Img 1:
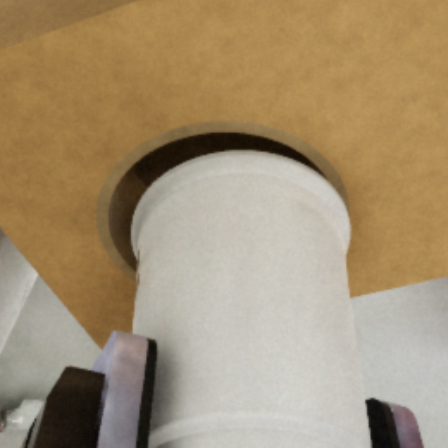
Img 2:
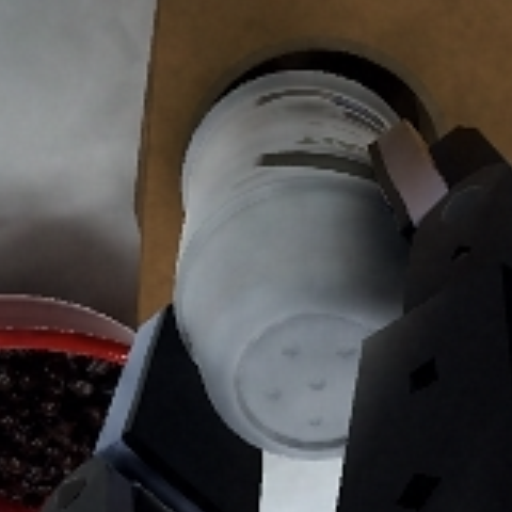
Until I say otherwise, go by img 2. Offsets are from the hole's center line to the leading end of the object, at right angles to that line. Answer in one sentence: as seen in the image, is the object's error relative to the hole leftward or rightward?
Its error is leftward.
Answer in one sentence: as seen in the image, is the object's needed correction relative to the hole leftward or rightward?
Its needed correction is rightward.
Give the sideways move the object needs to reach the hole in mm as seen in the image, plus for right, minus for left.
+3 mm
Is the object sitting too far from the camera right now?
Yes
